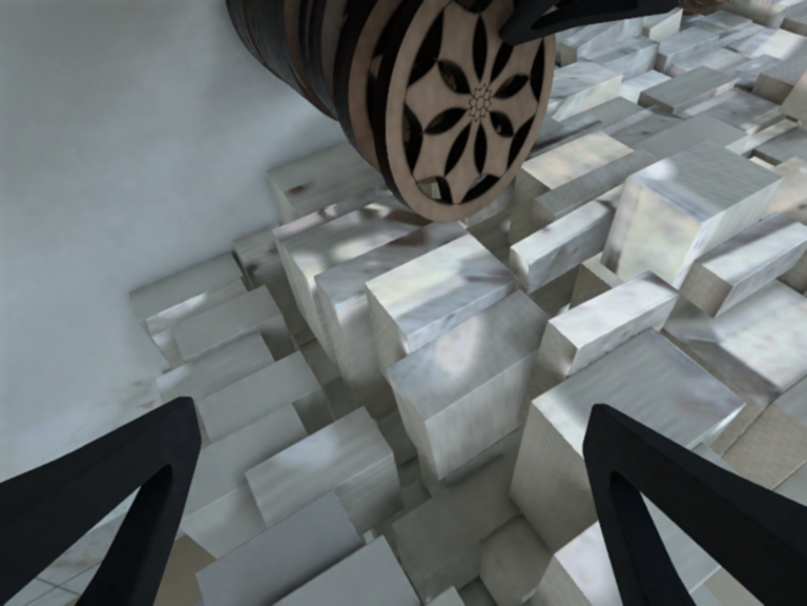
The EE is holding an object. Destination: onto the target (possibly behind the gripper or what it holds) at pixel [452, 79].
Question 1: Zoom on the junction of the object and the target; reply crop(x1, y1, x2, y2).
crop(180, 0, 640, 460)
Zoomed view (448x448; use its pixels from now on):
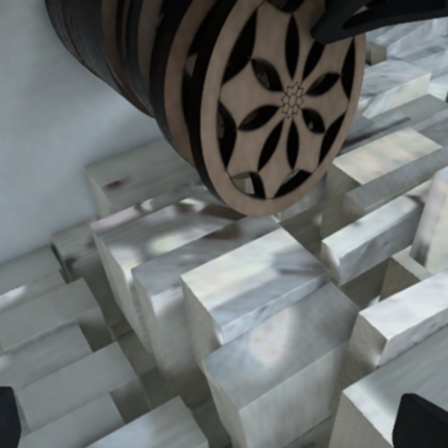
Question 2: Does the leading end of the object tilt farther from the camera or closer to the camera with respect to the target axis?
Closer
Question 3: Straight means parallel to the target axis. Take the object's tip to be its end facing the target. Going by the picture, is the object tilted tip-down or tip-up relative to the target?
tip-down
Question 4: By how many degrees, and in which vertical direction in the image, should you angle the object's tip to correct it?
13° up
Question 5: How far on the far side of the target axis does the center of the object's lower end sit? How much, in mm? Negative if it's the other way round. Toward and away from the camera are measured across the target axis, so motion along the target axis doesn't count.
-6.0
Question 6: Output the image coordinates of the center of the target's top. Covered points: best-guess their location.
(265, 77)
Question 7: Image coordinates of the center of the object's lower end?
(279, 96)
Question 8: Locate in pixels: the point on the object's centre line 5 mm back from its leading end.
(286, 98)
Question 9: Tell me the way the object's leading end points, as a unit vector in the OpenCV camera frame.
[-0.68, -0.44, 0.59]
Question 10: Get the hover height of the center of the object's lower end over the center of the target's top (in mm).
25.0 mm
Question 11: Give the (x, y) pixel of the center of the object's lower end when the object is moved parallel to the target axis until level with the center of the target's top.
(254, 80)
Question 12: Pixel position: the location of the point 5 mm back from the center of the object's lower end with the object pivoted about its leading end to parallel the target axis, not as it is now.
(284, 100)
